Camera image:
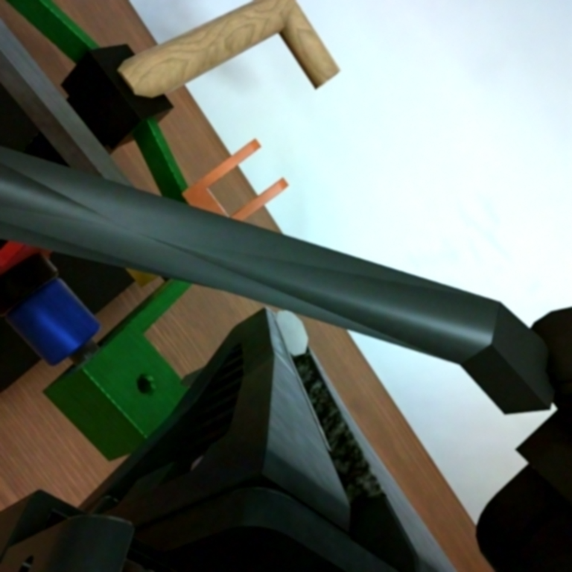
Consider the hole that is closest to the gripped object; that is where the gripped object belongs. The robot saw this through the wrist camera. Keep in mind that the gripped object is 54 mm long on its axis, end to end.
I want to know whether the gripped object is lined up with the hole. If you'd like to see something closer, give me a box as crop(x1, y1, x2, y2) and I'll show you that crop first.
crop(110, 320, 210, 420)
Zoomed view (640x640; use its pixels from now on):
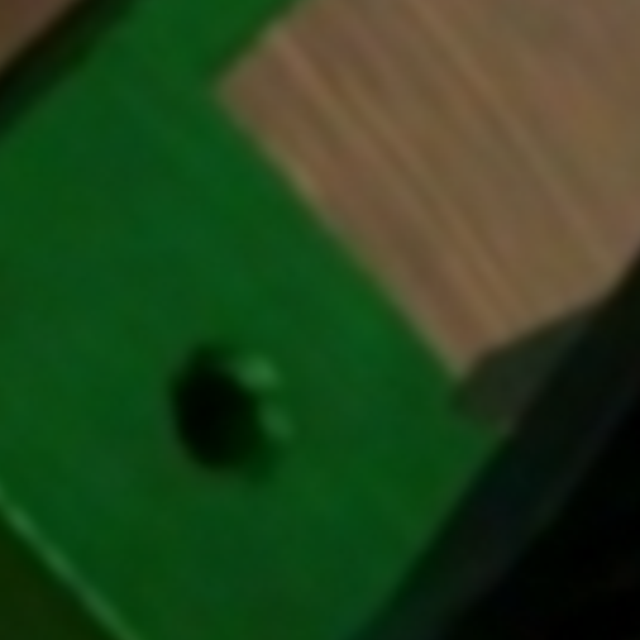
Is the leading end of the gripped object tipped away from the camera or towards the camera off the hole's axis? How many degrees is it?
Away, 1°
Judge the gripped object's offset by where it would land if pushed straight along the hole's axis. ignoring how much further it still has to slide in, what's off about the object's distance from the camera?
it's too far
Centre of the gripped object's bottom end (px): (457, 408)
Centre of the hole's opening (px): (230, 413)
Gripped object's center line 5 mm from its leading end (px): (513, 382)
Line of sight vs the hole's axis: 38°
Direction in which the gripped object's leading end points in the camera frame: [-0.73, 0.40, 0.56]
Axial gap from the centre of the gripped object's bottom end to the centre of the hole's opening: 0.0081 m
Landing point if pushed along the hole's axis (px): (369, 449)
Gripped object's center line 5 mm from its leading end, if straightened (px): (514, 382)
